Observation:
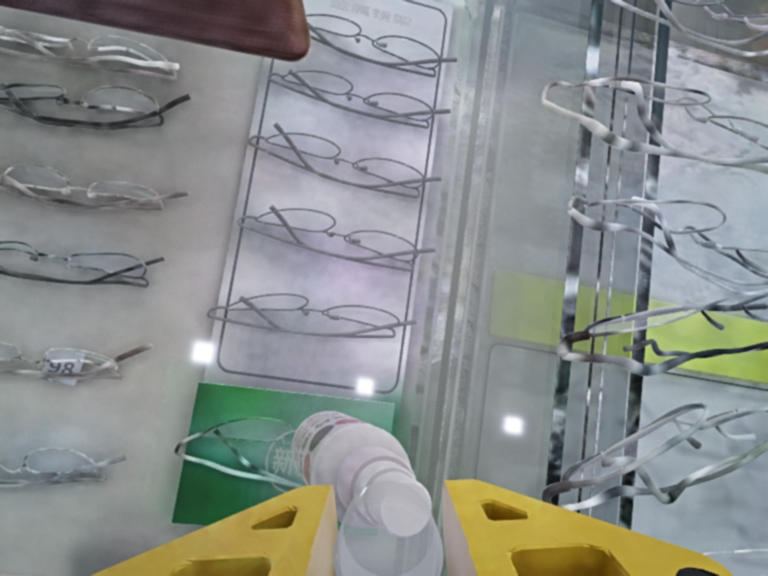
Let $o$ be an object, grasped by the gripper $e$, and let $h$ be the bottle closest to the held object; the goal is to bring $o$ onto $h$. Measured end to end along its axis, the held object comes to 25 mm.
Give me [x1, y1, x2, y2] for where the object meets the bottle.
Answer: [250, 326, 500, 576]
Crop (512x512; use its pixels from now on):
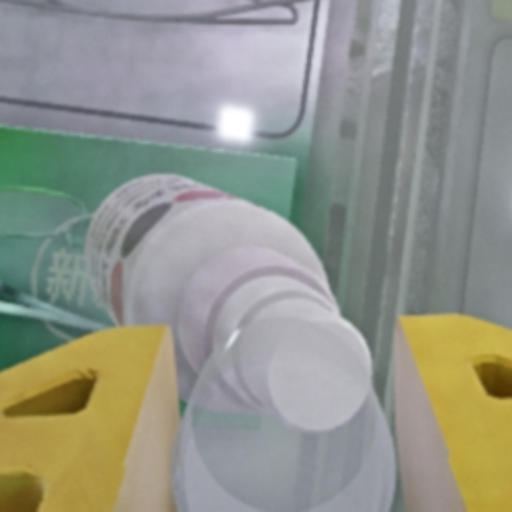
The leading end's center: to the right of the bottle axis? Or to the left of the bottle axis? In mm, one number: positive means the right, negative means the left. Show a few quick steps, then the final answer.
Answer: Leading end at (283, 413), bottle at (319, 375)
Gap along the axis ≈ 23.5 mm
Pushed straight on, it lands at (231, 360)
Its miss has a component of 88.1 px to the left
Scale that way ≈ 9.09 px/mm
Offset = 88.1 / 9.09 = 9.7 mm
Answer: -9.7
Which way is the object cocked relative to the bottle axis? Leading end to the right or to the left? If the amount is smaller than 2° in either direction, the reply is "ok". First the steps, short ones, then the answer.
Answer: Leading end at (283, 413)
20 mm back along its center line: (283, 457)
If it were straight, that would be at (348, 479)
The difference has a component of 62.5 px to the left
At about 13.22 px/mm, that's 62.5 / 13.22 = 4.7 mm
Its rear end leans asin(4.7 / 20) = 14° that way, so its leading end points to the right
Answer: Right
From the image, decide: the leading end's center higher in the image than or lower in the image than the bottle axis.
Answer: Higher
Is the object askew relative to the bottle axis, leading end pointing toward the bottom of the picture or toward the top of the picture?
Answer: Down
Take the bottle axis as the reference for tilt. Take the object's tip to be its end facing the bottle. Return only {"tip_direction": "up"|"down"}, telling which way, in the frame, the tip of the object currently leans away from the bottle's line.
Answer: {"tip_direction": "down"}
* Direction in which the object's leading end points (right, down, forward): [0.01, 0.22, 0.98]
